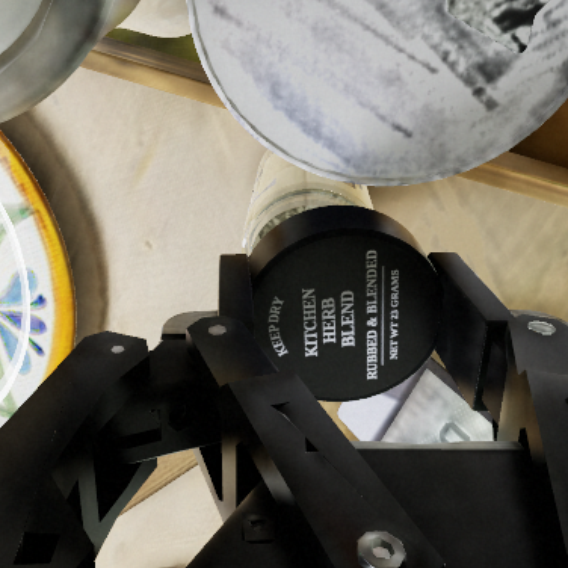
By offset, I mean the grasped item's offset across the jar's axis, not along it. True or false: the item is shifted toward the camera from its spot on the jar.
True
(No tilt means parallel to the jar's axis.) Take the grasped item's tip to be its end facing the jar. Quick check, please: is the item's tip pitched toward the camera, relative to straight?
Yes
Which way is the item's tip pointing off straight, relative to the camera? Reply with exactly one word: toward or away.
toward
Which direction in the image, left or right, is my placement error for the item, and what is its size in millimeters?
Right, 5.8 mm
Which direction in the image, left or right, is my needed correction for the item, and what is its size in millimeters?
Left, 5.8 mm
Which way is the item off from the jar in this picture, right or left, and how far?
Right, 5.8 mm
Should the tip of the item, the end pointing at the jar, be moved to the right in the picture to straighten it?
Yes
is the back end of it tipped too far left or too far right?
right
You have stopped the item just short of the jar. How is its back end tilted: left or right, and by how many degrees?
Right, 7°
